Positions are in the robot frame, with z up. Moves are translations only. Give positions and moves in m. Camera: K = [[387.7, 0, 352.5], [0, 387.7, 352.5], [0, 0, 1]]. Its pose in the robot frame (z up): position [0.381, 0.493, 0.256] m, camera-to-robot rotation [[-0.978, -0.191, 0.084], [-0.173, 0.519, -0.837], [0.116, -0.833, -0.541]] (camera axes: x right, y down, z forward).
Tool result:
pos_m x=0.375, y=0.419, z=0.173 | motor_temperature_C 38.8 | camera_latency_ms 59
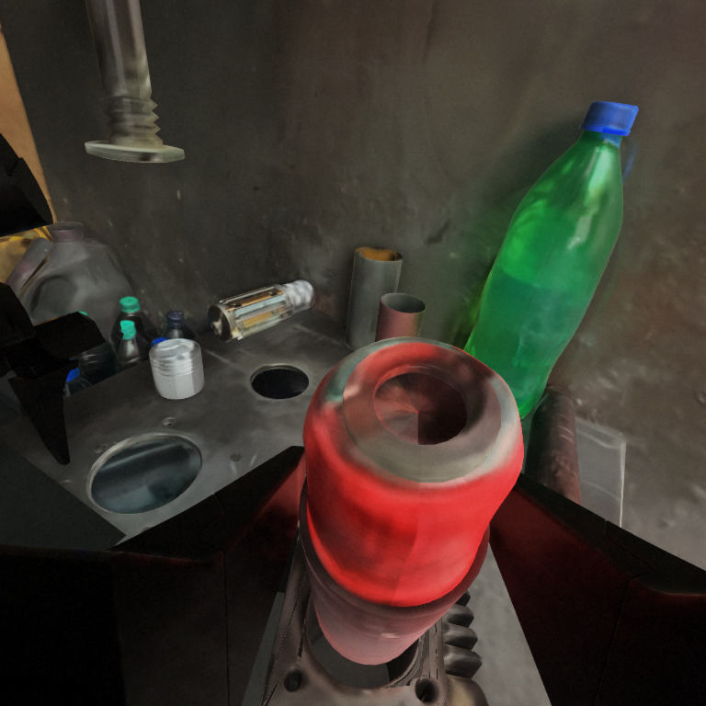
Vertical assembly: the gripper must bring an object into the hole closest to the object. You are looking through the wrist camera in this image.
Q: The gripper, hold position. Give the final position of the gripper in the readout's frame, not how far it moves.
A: x=0.375, y=0.419, z=0.173
